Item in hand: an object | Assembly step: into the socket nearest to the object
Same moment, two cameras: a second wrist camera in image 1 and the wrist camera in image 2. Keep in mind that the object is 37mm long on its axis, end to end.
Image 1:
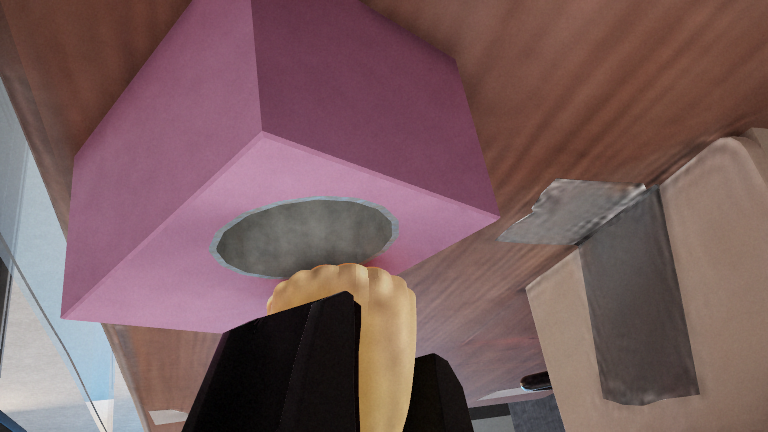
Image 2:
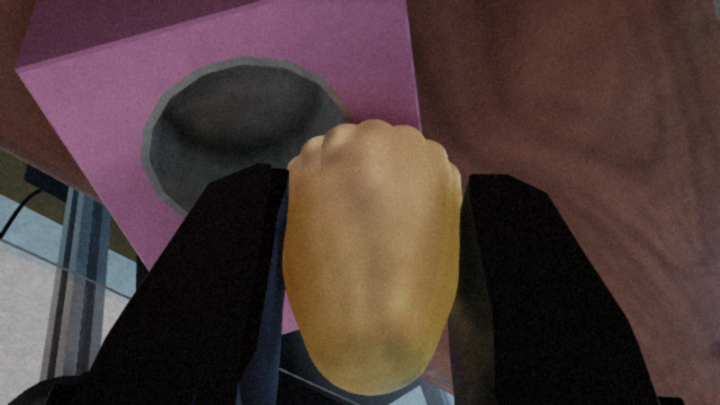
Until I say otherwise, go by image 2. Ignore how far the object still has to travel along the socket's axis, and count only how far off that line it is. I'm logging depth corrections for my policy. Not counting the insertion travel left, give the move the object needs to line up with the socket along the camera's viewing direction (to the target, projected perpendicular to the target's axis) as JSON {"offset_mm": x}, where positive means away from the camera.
{"offset_mm": -11.2}
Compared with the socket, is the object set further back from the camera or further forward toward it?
Further back
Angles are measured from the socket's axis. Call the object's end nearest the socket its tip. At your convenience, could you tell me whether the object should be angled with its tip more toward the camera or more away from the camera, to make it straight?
Toward
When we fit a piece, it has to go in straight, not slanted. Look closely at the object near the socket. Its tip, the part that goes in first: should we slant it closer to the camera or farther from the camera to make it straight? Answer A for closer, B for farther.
A
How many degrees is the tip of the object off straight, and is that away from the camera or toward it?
6°, away from the camera
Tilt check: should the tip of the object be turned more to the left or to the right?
left
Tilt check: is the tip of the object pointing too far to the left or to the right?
right
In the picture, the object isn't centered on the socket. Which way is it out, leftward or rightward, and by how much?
Rightward, 17.2 mm
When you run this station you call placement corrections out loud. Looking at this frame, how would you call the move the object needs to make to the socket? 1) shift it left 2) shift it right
1
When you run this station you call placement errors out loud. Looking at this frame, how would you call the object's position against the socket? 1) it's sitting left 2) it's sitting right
2
